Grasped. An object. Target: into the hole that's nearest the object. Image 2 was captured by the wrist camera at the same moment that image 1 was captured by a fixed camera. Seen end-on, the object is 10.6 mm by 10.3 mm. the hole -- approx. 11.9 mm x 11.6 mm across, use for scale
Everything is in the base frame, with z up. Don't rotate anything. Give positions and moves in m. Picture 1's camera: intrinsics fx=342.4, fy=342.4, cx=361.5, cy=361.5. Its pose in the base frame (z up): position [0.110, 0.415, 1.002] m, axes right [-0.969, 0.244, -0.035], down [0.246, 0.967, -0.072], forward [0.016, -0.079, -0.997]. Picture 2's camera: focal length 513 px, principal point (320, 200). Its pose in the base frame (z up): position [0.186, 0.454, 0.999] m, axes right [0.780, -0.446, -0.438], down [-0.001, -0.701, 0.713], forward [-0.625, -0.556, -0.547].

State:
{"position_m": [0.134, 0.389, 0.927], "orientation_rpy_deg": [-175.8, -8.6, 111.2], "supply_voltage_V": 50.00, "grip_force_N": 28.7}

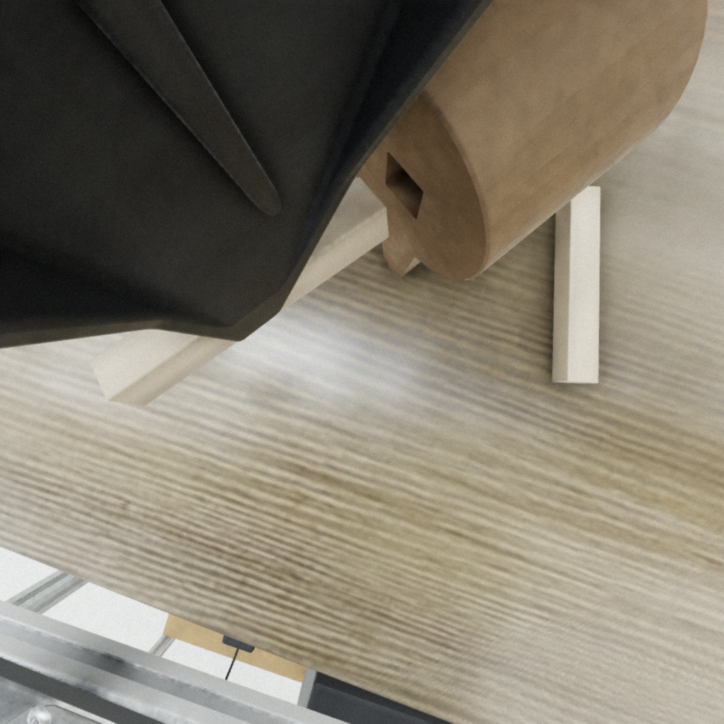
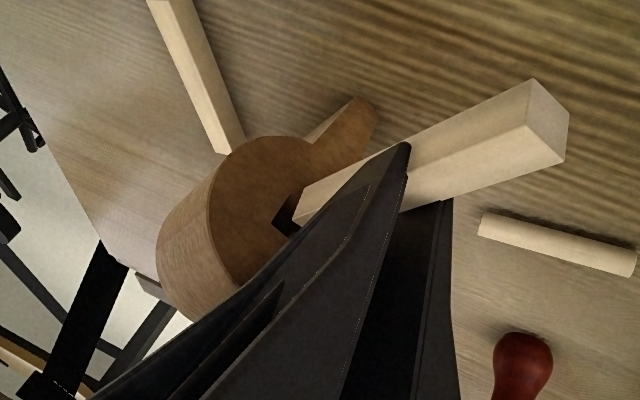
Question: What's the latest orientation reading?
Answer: [-175.8, -8.6, 111.2]
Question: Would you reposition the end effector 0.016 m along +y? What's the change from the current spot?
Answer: [0.000, 0.016, 0.000]
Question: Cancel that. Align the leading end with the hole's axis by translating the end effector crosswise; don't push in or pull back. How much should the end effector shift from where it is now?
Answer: [0.000, 0.000, 0.000]
